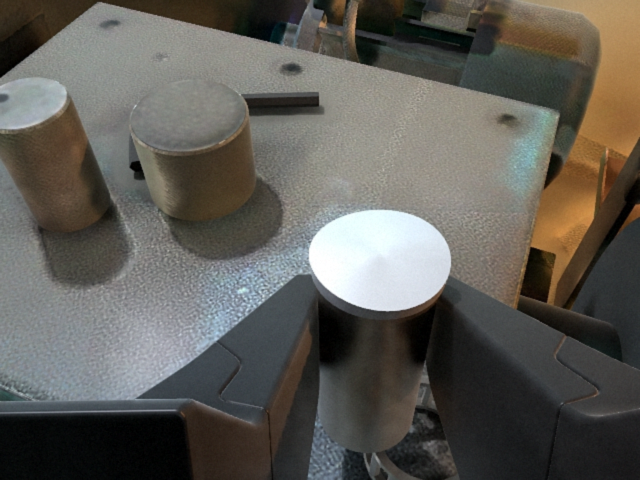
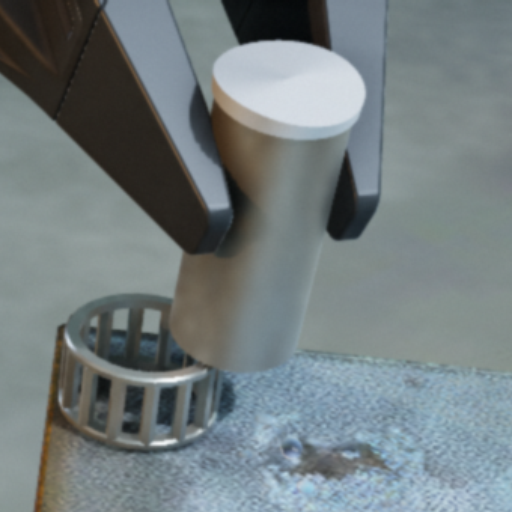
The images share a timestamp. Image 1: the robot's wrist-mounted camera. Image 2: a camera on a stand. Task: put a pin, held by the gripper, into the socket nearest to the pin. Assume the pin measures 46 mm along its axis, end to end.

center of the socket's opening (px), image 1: (426, 429)
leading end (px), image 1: (365, 408)
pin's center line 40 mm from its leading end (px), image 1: (377, 278)
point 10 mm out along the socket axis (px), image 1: (434, 409)
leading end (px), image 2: (232, 333)
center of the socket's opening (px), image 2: (146, 335)
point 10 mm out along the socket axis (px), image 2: (152, 279)
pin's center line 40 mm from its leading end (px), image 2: (281, 114)
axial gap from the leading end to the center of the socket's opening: 1.1 mm
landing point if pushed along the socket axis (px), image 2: (231, 340)
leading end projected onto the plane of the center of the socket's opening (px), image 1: (364, 410)
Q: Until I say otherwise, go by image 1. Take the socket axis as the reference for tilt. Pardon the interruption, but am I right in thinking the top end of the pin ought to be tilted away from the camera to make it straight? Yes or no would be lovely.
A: No
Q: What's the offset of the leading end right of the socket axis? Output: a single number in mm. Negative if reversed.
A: -13.1
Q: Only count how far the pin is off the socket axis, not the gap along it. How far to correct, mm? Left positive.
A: -13.1 mm
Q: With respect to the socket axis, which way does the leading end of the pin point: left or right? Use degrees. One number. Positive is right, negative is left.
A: 3
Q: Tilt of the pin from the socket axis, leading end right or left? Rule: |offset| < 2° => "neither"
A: right
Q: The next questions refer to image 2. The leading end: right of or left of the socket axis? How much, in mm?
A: right, 13.0 mm
